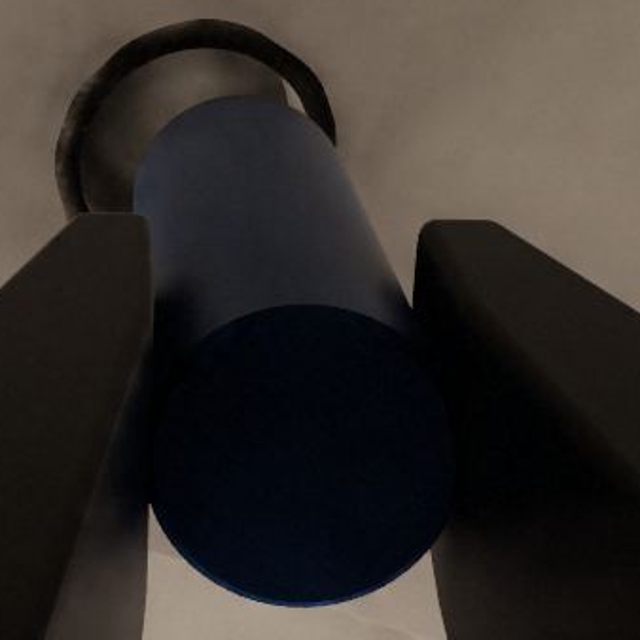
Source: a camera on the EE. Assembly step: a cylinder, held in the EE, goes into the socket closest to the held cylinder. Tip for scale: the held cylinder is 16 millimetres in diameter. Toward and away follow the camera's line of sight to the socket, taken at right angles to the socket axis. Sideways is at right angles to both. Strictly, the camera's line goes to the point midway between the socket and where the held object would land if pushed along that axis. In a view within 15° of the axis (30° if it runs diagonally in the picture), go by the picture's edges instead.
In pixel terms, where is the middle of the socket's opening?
(198, 162)

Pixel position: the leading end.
(240, 198)

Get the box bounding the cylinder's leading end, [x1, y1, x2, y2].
[133, 94, 347, 300]

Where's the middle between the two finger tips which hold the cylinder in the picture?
(254, 302)

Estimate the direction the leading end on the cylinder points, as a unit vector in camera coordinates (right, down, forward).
[0.03, -0.18, 0.98]

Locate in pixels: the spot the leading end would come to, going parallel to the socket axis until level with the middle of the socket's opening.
(219, 164)

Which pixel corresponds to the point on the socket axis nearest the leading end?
(217, 196)

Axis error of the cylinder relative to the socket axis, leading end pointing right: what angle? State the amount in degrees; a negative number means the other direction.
5

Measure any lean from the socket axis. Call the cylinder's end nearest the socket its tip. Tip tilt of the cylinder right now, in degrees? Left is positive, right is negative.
-5°

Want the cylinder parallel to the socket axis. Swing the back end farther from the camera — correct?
yes

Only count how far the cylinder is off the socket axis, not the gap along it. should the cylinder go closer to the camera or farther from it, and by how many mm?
closer to the camera, 1.1 mm

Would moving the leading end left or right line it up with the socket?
left
